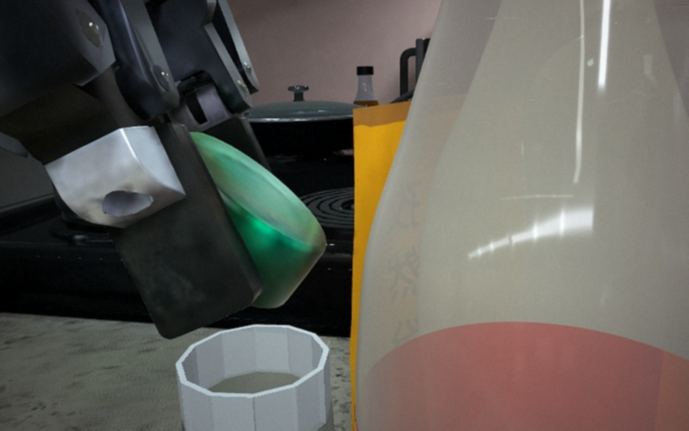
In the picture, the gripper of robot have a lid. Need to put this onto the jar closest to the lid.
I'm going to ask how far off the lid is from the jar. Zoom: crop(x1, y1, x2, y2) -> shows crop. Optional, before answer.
crop(20, 31, 420, 431)
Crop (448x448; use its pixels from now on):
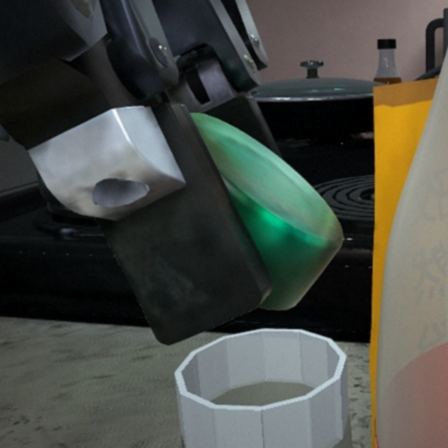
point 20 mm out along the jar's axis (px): (255, 276)
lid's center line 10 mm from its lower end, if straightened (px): (215, 194)
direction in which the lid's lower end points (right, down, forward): [-0.62, 0.76, 0.19]
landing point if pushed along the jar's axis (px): (229, 358)
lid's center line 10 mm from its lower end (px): (247, 204)
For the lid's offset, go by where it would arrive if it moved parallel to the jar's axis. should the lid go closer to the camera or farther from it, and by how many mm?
closer to the camera, 4.7 mm
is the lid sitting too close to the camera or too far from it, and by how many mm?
too far from the camera, 4.7 mm
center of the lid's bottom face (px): (219, 240)
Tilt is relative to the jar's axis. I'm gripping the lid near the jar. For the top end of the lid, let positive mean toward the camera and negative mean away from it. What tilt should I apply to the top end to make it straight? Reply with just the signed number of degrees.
-11
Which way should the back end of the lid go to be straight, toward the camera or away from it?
Away from the camera, by 11°.
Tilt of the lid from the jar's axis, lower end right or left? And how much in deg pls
left, 39°
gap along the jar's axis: 27.2 mm
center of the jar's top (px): (262, 364)
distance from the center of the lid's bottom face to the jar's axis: 8.3 mm
